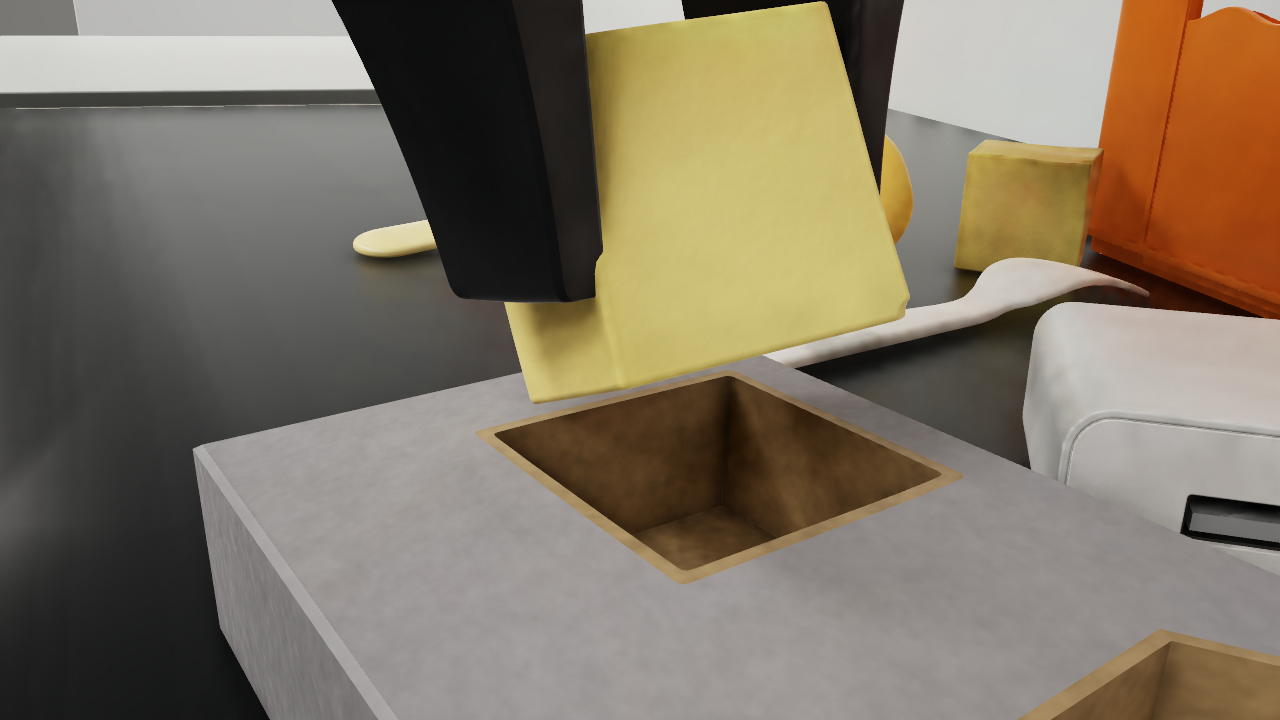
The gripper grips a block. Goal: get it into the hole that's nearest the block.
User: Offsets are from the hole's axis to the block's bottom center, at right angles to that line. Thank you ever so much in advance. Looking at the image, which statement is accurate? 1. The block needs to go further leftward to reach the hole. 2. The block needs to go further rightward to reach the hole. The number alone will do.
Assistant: 2

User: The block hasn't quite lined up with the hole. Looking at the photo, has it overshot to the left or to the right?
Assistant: It has overshot to the left.

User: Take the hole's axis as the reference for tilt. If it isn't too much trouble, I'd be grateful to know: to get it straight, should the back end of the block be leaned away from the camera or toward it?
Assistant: Toward

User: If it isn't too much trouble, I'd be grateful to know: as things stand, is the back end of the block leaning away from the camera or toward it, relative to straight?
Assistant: Away

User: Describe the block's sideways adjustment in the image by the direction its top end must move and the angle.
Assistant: Right, 16°

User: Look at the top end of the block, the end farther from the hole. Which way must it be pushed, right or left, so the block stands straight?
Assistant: Right

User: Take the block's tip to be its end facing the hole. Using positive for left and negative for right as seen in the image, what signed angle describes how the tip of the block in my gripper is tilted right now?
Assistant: -16°
